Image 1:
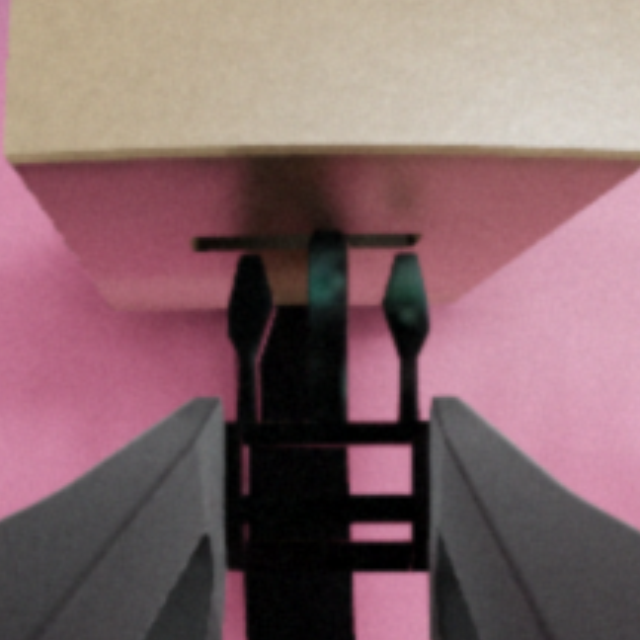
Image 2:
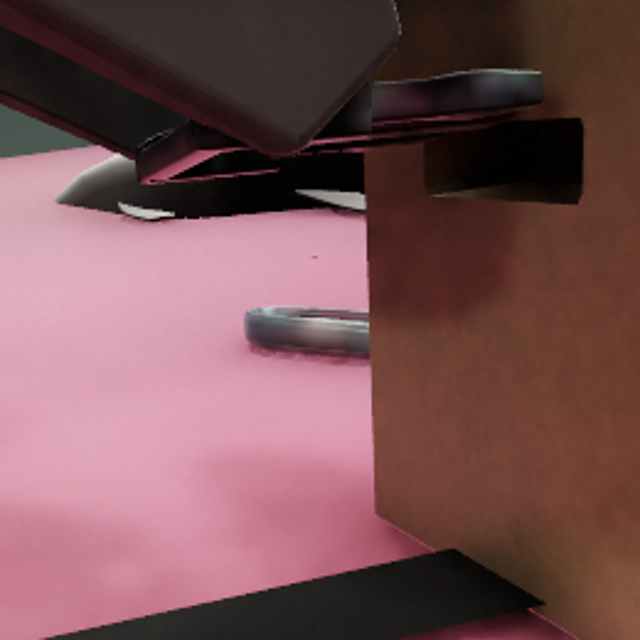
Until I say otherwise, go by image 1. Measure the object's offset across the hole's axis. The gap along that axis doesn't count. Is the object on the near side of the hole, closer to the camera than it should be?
Yes
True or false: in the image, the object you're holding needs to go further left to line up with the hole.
True
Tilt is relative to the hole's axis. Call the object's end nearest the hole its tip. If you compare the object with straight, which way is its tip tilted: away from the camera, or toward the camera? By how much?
Away from the camera, 3 degrees
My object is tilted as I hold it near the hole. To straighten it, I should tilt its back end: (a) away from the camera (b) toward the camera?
a
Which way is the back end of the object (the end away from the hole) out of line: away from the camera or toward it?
Toward it
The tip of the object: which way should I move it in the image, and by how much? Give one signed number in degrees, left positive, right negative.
2°
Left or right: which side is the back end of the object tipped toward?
Left
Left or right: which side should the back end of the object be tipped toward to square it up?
Right
